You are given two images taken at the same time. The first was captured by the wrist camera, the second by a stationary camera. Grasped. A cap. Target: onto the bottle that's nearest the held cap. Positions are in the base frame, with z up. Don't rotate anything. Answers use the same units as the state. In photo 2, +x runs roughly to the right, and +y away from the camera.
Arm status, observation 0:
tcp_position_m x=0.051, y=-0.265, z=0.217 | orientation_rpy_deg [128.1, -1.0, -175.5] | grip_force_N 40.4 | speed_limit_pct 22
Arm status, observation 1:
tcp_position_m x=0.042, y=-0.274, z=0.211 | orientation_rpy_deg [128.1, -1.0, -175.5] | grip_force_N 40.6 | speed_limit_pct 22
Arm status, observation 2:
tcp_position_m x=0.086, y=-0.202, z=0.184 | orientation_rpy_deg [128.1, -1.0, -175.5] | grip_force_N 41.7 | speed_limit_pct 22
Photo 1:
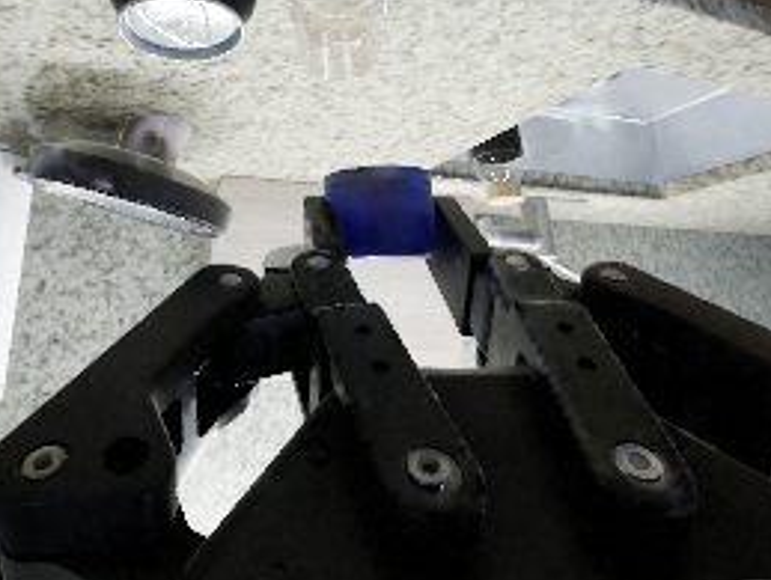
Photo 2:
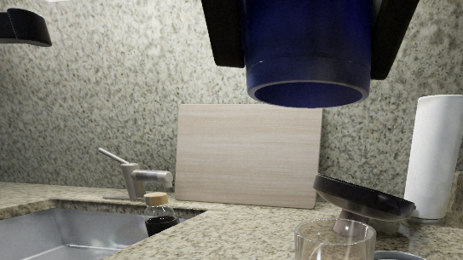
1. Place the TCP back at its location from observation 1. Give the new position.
x=0.042, y=-0.274, z=0.211

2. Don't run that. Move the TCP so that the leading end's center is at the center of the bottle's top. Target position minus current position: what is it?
x=0.008, y=-0.001, z=-0.036

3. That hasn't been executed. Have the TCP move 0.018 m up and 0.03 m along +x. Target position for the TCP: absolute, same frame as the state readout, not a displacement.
x=0.116, y=-0.202, z=0.202

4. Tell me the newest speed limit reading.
22%
